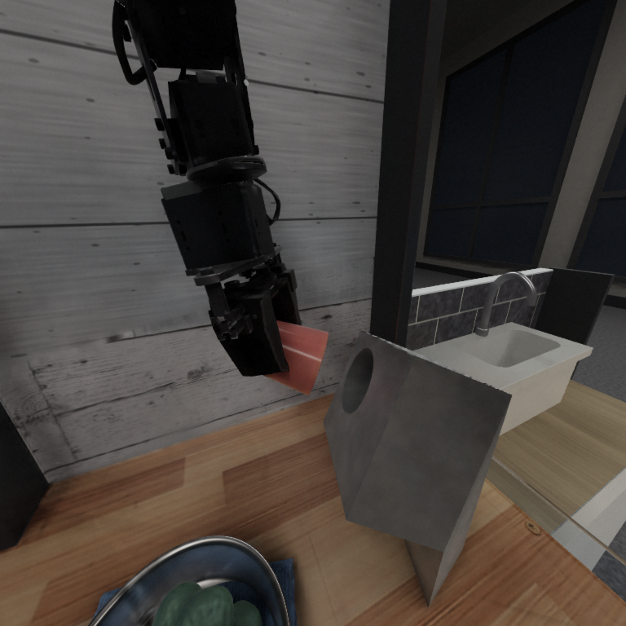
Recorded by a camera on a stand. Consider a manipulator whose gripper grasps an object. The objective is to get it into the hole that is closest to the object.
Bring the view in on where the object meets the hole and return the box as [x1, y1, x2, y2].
[250, 280, 400, 430]
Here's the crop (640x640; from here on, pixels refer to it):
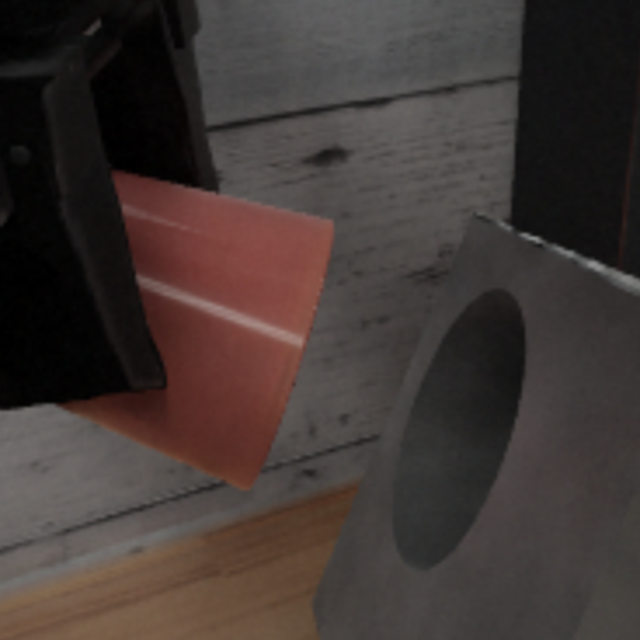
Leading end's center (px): (290, 352)
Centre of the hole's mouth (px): (453, 423)
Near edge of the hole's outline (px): (508, 445)
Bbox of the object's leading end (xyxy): [246, 221, 334, 490]
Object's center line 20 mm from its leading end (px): (167, 311)
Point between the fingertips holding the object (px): (120, 320)
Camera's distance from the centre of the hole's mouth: 17.5 cm
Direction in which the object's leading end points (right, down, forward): [0.95, 0.32, 0.00]
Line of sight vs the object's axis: 85 degrees
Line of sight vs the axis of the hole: 70 degrees
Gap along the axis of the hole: 30 mm
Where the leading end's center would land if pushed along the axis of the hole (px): (464, 419)
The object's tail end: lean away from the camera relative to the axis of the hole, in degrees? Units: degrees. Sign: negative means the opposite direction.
6
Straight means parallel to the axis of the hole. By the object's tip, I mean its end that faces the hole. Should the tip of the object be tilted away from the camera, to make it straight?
Yes
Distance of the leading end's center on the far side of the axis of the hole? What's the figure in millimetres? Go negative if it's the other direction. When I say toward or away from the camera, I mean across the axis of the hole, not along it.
-4
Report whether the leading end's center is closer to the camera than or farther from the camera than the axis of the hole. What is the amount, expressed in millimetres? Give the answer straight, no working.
Closer, 4 mm
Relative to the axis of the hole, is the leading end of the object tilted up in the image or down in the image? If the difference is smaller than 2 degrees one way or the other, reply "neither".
Up
